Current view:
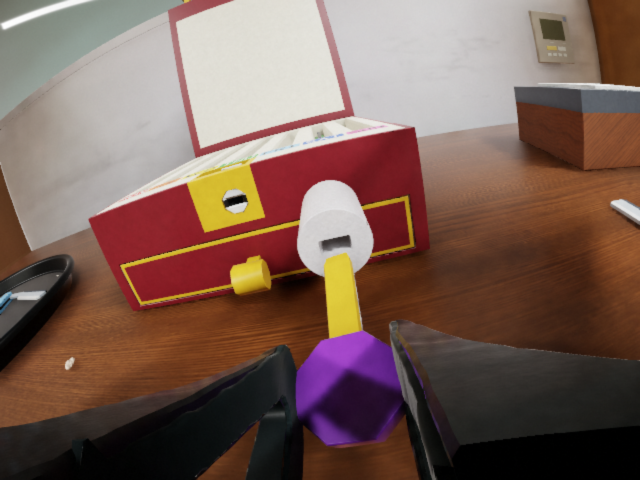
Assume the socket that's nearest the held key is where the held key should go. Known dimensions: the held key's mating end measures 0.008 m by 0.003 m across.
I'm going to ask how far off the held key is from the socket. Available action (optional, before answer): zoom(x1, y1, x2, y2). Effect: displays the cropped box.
zoom(260, 200, 400, 340)
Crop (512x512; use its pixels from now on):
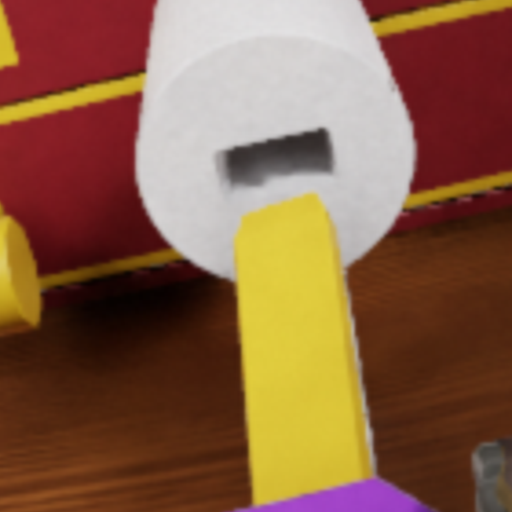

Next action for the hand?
Tilt the held key's tail end 23° closer to the camera, pivoting on its leading end. Roll it 12° clockwise, as seen from its tail end. Then slide it straight in.
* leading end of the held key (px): [281, 205]
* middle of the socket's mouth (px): [276, 166]
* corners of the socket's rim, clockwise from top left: [211, 151], [329, 126], [340, 181], [225, 205]
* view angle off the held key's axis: 50°
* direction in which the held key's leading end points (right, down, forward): [-0.05, -0.73, 0.68]
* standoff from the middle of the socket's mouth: 6.8 mm
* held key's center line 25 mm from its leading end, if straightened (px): [304, 386]
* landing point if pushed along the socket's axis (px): [276, 170]
